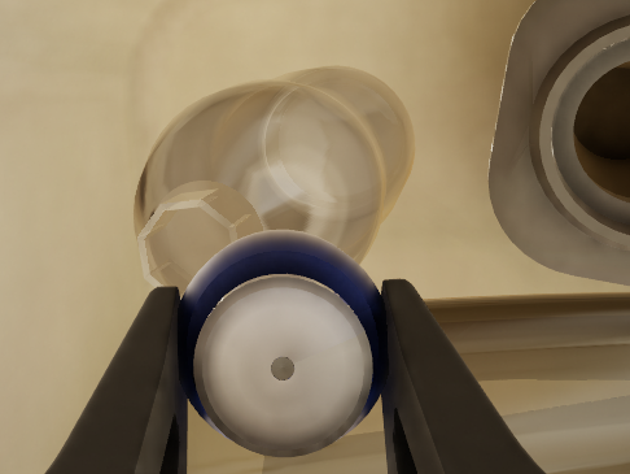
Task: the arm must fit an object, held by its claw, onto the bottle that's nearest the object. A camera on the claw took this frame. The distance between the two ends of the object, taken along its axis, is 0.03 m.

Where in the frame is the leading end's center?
(281,328)
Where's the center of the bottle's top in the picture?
(189,252)
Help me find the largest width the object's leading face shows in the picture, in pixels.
199 px
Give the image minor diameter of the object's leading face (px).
195 px
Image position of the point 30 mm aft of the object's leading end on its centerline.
(282,368)
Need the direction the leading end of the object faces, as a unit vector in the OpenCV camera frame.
[0.05, 0.04, 1.00]
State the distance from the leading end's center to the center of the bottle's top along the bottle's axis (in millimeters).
45.2 mm
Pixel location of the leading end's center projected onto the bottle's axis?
(93,323)
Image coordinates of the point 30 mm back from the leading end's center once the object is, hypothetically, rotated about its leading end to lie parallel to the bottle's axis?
(221,415)
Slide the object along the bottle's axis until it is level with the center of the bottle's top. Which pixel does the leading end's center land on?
(332,253)
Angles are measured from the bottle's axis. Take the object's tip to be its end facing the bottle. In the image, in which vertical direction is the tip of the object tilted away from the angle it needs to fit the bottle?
Down
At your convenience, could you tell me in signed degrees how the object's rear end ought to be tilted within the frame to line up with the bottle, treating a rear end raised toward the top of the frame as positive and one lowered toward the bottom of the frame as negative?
-10°
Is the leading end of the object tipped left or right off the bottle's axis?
left
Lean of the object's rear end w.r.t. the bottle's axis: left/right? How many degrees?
right, 12°
